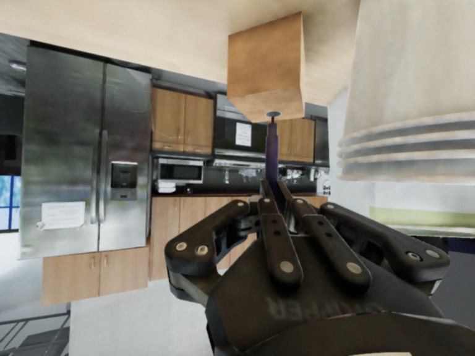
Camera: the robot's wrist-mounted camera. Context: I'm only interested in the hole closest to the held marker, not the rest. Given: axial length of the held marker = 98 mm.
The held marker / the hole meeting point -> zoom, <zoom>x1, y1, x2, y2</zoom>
<zoom>200, 80, 300, 180</zoom>
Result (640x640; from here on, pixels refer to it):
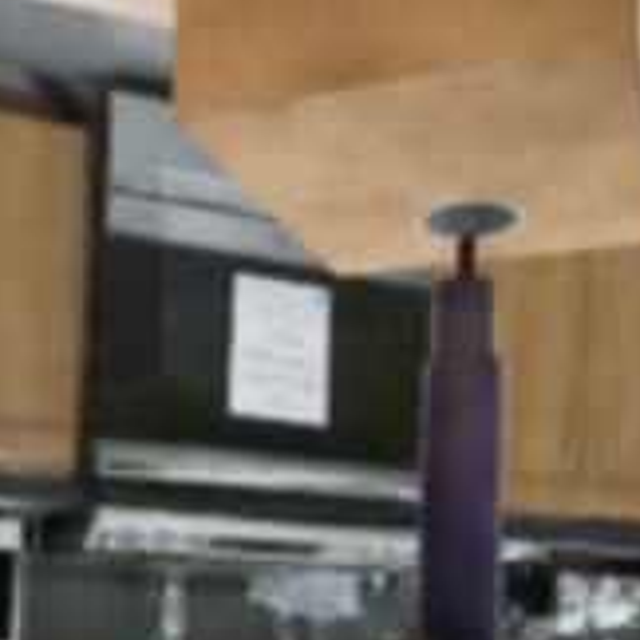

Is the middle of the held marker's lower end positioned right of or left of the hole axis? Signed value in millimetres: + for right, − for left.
-0.5

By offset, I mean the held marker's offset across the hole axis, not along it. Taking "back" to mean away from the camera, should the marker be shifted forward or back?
back

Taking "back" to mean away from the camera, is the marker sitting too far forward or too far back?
too far forward

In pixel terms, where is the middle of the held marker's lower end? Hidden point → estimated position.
[466, 234]

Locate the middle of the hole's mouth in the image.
[470, 221]

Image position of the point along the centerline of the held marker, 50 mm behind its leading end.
[459, 575]

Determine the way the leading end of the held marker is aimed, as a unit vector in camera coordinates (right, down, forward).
[0.03, -1.00, 0.02]

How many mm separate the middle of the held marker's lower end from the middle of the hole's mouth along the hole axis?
3.1 mm

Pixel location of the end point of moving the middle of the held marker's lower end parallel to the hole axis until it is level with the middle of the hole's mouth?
[467, 213]

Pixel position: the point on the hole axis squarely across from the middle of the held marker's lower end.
[469, 241]

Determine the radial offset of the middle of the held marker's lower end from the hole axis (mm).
3.3 mm
